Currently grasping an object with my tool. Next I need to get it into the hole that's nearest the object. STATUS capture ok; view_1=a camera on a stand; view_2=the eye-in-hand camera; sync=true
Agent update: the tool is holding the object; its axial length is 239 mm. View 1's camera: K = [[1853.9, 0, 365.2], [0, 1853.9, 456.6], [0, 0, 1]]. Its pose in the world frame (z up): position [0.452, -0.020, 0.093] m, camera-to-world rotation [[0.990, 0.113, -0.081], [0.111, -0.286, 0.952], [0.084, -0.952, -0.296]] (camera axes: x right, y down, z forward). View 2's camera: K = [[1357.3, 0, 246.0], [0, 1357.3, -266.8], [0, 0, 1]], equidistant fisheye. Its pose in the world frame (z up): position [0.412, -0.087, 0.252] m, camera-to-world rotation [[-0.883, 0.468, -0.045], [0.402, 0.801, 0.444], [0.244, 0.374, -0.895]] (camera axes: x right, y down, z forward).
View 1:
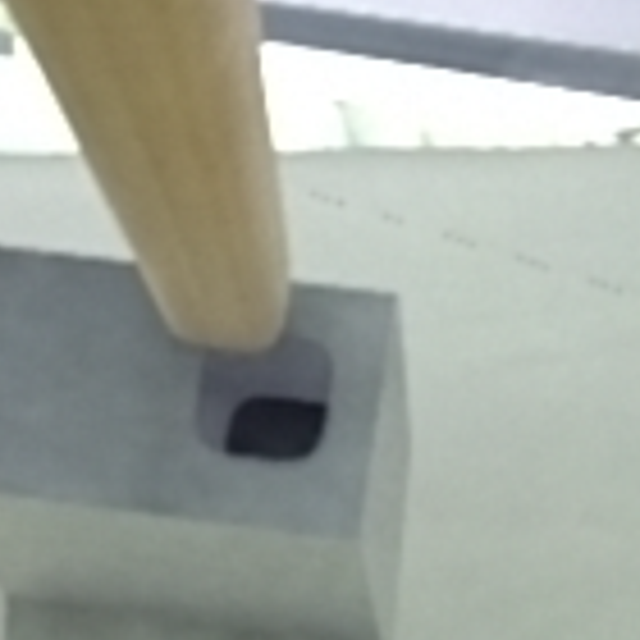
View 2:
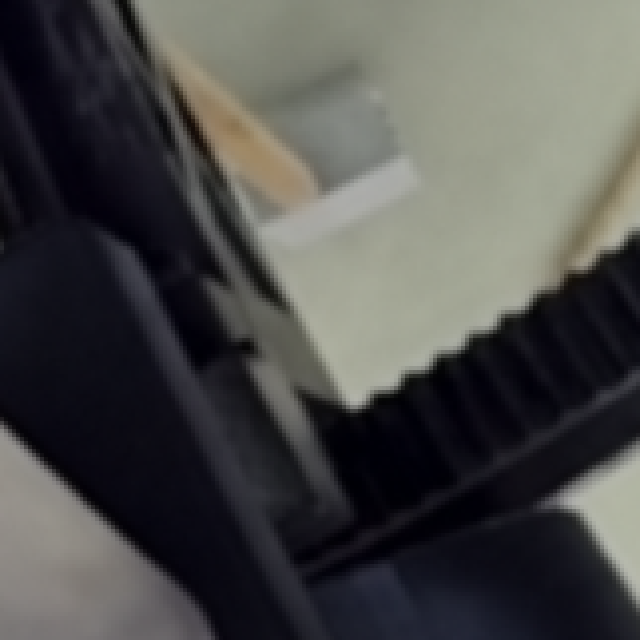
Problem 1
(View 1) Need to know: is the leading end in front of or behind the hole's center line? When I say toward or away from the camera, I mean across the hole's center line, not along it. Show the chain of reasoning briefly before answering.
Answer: View 1: leading end at (231, 295), hole at (263, 395)
View 2: leading end at (299, 190), hole at (276, 174)
Let g be the gap along the axis, d the offset away from view 1's camera, and s the offset to the right in view 1
s ≈ 0.0 mm
In view 1 it looks 6.6 mm out along the axis: 0.32 g + 0.95 d = 6.6
In view 2 it looks -5.2 mm out along the axis: 0.25 g - 0.96 d - 0.09 s = -5.2
Solving: g = 2.6 mm, d = 6.1 mm
So: behind

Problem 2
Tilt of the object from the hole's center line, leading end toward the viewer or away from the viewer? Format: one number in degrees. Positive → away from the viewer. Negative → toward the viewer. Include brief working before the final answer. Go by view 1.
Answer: If it were straight, the object would be seen about 22° from end-on
It's seen about 12° from end-on
Its tail end leans 22 - 12 = 10° toward the viewer, so its leading end points away from the viewer
So: 10
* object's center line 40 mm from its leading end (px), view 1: (173, 105)
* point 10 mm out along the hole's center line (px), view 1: (246, 342)
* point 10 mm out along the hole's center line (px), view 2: (266, 165)
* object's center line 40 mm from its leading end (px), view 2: (223, 127)
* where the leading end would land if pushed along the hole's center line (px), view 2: (301, 192)
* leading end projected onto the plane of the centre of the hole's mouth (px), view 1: (236, 310)
